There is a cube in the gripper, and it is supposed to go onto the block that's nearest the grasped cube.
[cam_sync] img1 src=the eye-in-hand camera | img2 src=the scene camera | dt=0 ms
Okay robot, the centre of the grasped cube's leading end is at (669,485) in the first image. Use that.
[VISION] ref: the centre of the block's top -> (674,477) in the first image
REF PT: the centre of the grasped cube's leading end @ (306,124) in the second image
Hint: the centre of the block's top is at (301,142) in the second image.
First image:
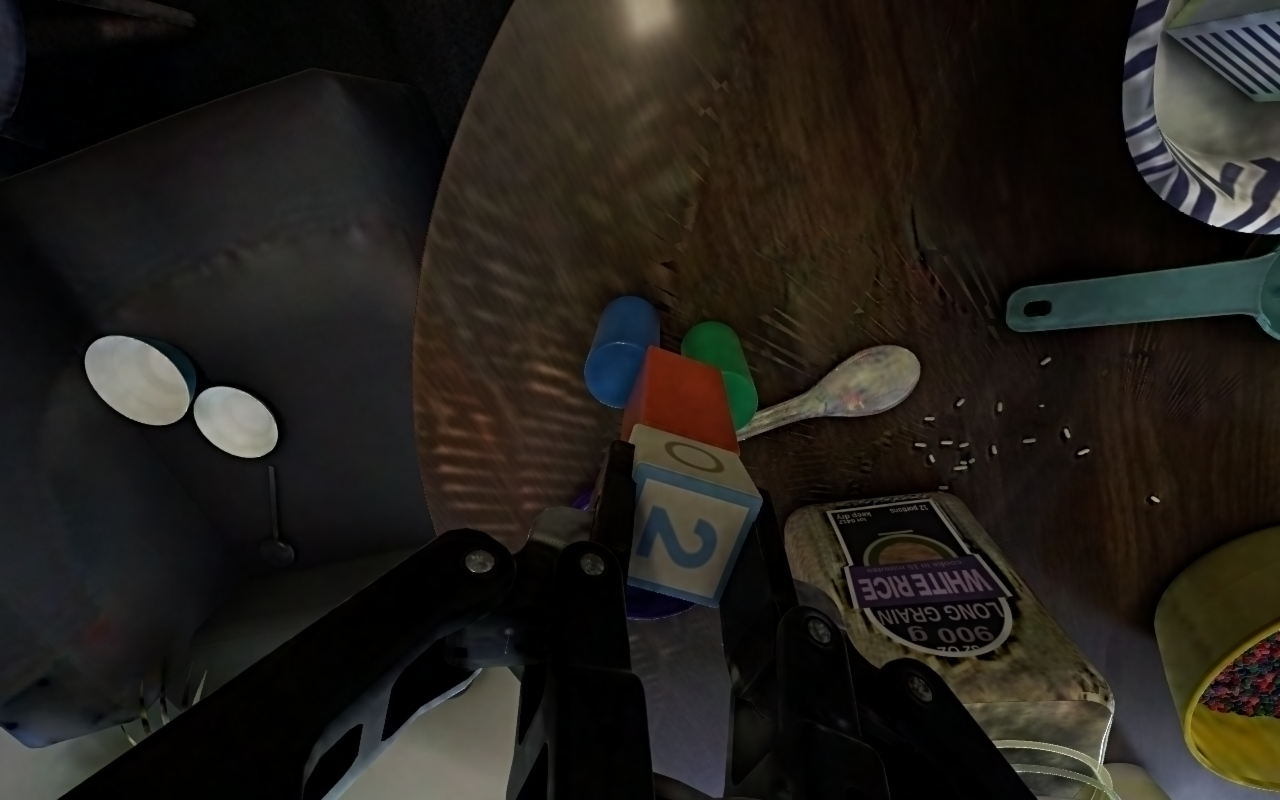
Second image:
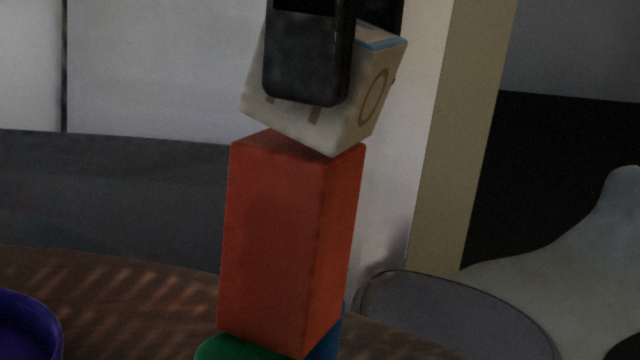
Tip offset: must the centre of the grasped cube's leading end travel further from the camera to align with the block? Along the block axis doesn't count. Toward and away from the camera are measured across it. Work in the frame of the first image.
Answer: Yes

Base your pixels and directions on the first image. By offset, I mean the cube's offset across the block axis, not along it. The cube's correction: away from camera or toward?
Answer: Away from the camera.

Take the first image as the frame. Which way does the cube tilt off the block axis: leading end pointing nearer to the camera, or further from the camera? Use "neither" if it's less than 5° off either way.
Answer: Further

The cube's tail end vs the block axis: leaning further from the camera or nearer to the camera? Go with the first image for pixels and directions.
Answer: Nearer
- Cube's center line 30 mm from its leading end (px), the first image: (680,538)
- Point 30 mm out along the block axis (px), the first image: (676,550)
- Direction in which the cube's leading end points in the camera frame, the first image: [-0.03, -0.26, 0.97]
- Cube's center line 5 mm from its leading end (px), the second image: (312,108)
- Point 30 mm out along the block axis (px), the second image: (313,34)
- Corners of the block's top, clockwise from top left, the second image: (228,140), (279,122), (368,143), (327,166)
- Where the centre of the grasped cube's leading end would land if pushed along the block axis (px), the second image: (304,140)
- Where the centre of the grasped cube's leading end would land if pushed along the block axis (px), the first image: (669,475)

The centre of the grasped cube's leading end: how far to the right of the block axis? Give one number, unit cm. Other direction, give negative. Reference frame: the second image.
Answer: 0.09

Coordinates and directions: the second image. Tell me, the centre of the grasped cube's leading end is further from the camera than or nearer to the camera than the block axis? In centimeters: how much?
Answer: Further, 0.16 cm

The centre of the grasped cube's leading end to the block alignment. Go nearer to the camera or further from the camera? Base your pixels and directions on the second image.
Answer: Nearer

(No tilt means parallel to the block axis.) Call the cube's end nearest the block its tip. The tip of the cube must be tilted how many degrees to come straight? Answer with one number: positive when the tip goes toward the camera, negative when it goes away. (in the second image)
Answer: +5°

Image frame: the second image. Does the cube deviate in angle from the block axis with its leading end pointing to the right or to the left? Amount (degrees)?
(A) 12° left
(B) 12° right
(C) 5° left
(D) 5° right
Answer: A
